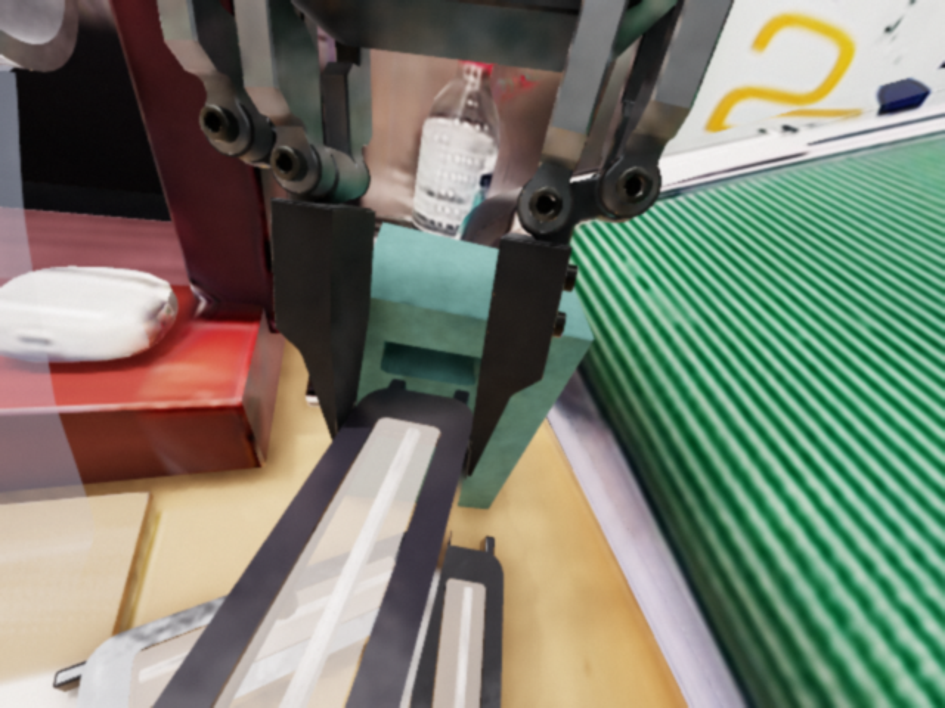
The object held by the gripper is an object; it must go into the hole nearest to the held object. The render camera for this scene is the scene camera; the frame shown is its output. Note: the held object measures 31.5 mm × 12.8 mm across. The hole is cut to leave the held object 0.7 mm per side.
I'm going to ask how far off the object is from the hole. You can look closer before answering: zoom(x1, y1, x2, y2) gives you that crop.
zoom(310, 218, 800, 708)
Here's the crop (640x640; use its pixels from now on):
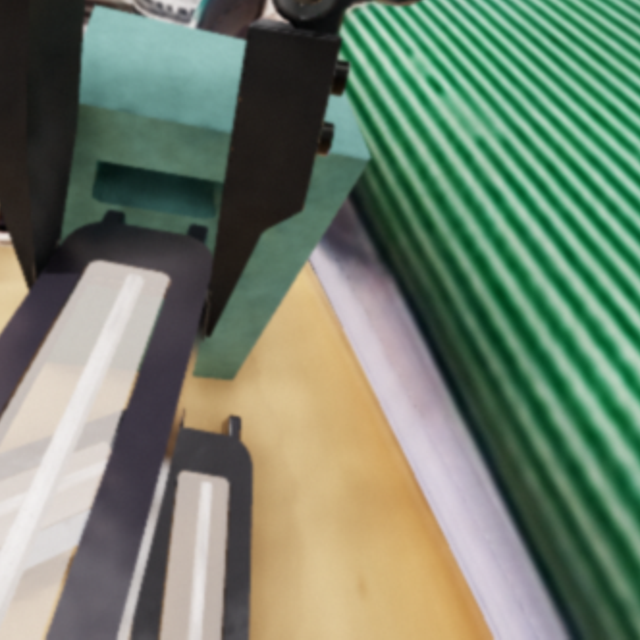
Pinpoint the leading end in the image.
(157, 230)
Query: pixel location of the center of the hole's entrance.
(158, 192)
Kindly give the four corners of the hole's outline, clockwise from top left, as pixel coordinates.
(96, 160), (228, 183), (213, 220), (91, 200)
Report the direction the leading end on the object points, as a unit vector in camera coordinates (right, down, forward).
[0.18, -0.53, 0.83]
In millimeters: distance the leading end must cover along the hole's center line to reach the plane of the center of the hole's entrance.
13.4 mm
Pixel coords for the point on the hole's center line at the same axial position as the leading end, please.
(155, 231)
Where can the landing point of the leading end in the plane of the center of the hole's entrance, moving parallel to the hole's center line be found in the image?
(160, 191)
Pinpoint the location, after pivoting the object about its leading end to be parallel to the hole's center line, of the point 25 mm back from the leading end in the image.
(150, 324)
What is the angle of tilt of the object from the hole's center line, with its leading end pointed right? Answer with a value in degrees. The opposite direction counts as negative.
13
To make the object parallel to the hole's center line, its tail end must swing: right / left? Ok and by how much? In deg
13° right
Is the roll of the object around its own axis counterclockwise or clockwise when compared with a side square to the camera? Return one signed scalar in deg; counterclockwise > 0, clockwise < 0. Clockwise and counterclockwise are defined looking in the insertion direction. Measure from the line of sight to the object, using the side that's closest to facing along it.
17
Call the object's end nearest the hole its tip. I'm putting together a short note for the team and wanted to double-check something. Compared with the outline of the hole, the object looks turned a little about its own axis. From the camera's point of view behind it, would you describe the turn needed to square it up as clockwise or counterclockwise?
Clockwise
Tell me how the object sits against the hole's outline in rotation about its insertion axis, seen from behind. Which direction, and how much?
Counterclockwise, 11 degrees
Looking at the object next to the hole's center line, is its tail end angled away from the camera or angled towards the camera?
towards
